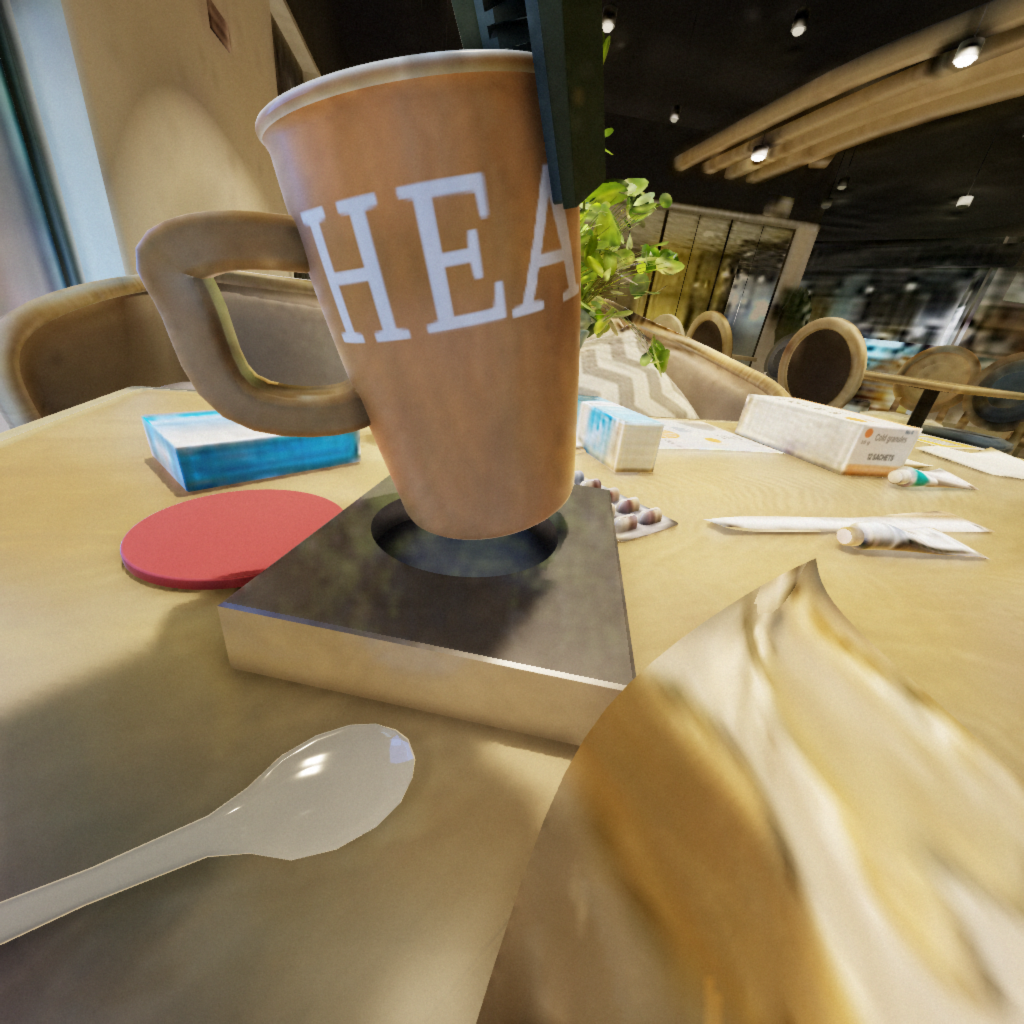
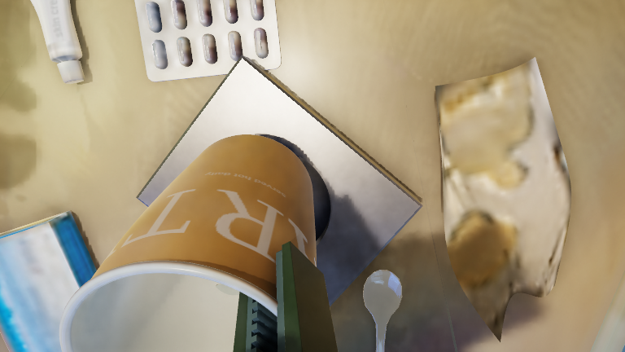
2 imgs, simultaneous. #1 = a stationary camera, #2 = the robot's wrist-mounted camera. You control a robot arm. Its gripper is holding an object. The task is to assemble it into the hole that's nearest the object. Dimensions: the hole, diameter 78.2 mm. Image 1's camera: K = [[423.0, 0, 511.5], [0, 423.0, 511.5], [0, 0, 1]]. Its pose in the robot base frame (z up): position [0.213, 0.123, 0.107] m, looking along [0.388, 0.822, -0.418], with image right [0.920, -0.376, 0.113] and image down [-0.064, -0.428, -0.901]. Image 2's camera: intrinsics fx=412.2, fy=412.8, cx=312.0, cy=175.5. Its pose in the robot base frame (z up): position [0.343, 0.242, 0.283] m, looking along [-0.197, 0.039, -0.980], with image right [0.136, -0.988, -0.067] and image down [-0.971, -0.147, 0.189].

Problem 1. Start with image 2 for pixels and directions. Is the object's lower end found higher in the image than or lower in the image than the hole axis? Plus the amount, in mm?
14.9 mm higher
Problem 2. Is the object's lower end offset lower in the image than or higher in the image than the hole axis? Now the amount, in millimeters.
14.9 mm higher
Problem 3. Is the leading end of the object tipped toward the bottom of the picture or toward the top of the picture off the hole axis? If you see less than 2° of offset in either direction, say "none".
Up
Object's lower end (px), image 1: (490, 491)
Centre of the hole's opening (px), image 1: (467, 525)
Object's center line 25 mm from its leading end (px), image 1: (480, 440)
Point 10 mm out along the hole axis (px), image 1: (469, 503)
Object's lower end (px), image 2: (252, 189)
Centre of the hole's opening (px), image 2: (271, 208)
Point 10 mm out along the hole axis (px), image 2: (268, 212)
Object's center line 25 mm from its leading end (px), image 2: (244, 210)
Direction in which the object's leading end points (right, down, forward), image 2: [0.05, -0.46, 0.89]
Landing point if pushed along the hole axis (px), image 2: (255, 185)
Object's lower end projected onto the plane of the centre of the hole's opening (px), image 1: (488, 511)
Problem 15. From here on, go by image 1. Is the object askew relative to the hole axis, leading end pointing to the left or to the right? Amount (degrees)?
14° right
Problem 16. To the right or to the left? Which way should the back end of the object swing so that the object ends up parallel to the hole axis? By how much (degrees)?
14° right
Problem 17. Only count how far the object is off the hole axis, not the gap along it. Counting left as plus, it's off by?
-8.6 mm
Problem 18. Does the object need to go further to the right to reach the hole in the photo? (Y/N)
N
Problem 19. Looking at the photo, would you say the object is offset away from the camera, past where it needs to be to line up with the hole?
Yes
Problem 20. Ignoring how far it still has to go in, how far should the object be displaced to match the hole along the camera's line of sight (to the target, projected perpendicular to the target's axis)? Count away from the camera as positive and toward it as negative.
-15.6 mm
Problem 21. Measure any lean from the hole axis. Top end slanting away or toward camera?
toward
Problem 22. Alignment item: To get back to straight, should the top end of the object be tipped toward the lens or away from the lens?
The top end should be tipped 8° away from the lens.
